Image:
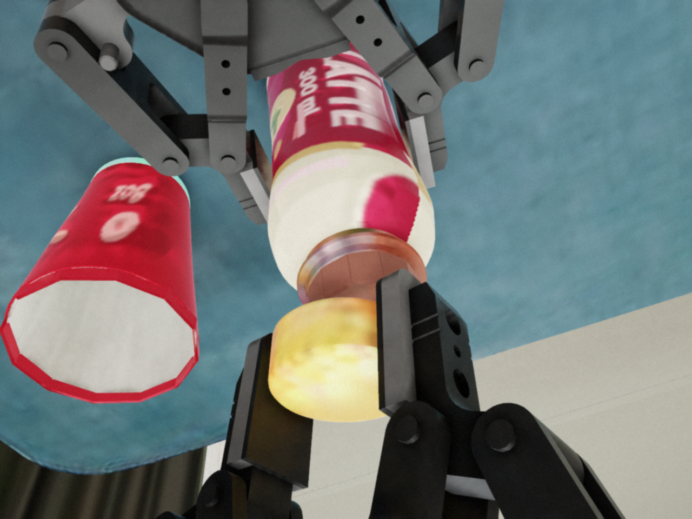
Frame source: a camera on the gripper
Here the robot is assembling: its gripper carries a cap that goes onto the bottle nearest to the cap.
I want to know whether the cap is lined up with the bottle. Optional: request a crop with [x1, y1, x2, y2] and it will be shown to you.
[220, 190, 500, 470]
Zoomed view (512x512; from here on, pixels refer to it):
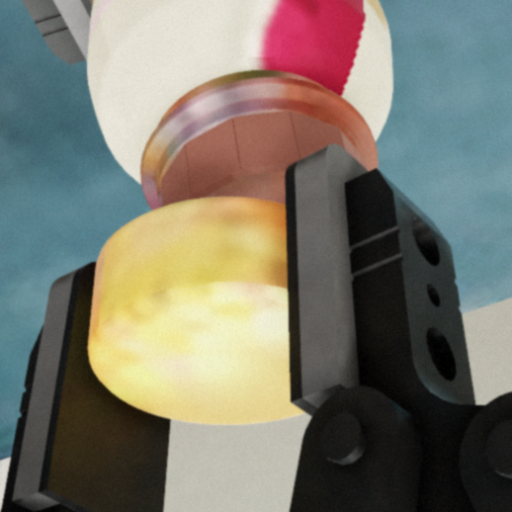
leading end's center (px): [228, 269]
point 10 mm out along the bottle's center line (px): [283, 293]
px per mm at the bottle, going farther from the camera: 4.6
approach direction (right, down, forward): [-0.11, -0.63, 0.77]
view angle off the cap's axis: 55°
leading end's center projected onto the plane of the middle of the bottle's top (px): [224, 246]
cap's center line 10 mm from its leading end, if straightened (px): [236, 322]

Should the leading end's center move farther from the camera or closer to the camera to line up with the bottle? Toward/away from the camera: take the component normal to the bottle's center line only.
farther

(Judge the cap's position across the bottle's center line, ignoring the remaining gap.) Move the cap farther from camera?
Yes

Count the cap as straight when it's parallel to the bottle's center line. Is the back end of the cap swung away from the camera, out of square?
Yes

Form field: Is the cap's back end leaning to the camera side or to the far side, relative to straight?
The back end leans 7° to the far side.

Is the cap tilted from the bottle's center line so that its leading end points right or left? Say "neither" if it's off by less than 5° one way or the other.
right
